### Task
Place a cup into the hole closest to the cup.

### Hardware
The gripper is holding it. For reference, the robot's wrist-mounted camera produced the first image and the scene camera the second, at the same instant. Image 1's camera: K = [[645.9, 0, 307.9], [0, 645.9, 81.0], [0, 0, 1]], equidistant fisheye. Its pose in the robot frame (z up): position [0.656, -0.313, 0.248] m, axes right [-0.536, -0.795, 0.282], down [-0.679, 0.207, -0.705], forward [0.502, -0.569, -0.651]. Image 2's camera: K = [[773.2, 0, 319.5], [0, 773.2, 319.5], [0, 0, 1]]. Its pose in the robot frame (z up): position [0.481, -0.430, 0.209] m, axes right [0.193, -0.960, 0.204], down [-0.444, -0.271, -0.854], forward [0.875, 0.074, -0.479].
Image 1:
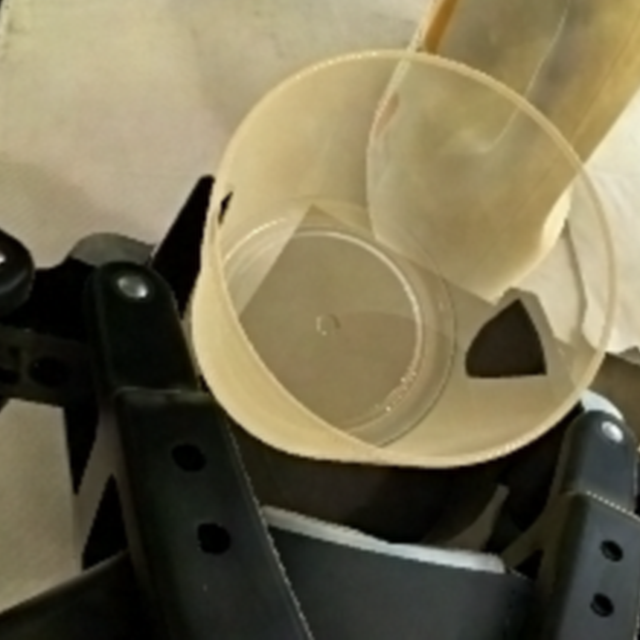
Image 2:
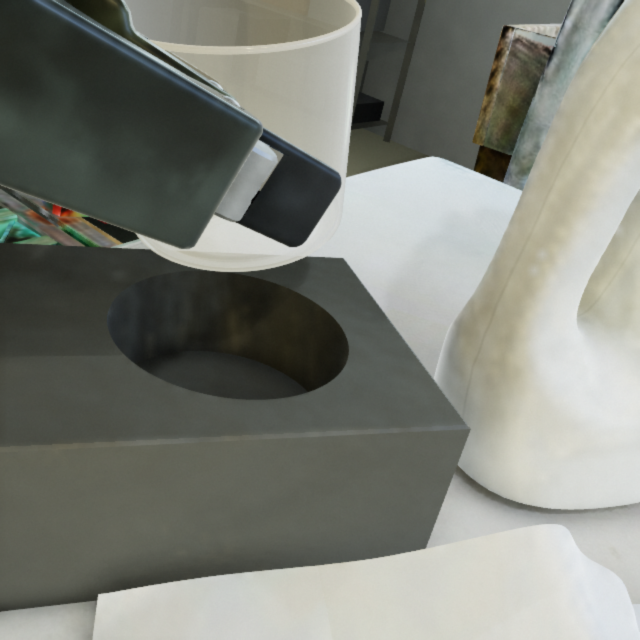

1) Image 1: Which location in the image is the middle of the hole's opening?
[391, 427]

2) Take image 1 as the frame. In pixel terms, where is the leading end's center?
[326, 326]

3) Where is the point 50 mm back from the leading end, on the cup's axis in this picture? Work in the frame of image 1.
[413, 256]

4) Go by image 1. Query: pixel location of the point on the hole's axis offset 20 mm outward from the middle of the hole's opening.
[426, 401]

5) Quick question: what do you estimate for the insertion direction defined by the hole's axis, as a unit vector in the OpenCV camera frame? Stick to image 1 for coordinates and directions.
[-0.28, 0.70, 0.65]

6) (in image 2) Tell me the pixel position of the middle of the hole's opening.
[231, 327]

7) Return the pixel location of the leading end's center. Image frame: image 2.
[237, 220]

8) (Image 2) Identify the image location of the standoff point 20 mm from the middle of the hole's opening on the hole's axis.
[243, 261]

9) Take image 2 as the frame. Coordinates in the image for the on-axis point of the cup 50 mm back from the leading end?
[230, 46]

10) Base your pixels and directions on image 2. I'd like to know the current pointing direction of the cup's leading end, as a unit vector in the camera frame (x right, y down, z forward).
[-0.03, 0.80, 0.60]

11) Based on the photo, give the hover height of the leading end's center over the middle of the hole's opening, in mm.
19 mm

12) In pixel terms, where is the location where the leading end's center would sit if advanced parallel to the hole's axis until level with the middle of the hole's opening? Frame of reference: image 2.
[228, 278]

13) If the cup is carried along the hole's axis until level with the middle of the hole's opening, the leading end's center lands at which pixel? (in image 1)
[302, 357]

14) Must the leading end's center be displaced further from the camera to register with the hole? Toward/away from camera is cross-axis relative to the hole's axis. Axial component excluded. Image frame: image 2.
no

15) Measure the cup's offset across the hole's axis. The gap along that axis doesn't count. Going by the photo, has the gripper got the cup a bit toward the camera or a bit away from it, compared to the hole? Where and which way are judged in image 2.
A bit away from the camera, 28 mm.

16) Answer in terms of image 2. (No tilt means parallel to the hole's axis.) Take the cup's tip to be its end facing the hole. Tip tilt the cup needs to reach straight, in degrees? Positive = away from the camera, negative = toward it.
-7°

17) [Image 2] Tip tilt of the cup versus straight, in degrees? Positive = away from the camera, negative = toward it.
+7°

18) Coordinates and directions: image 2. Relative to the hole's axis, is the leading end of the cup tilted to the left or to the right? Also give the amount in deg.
right, 10°

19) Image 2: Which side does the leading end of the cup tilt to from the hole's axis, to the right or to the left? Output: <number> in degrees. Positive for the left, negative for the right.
-10
